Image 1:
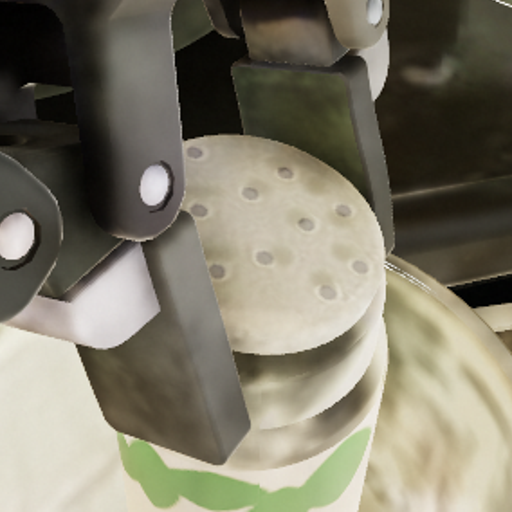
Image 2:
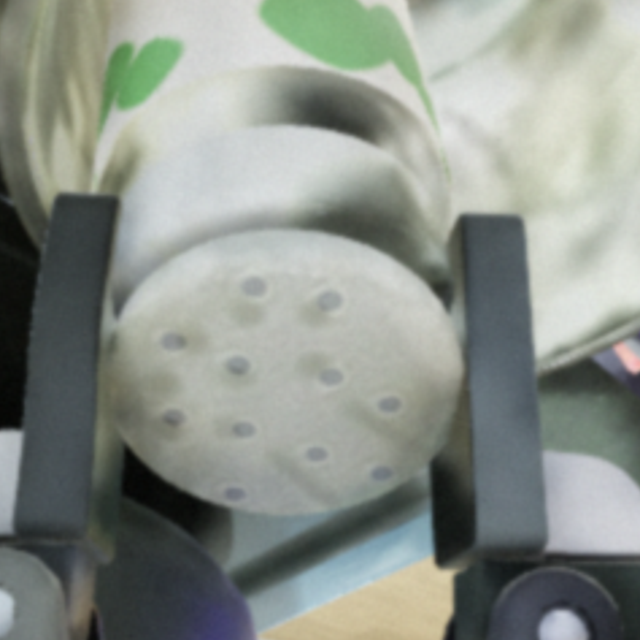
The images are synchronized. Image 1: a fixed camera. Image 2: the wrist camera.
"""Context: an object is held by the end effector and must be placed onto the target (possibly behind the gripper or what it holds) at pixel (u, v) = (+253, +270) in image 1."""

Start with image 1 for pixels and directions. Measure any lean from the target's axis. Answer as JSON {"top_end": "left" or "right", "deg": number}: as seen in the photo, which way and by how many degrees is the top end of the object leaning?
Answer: {"top_end": "right", "deg": 12}
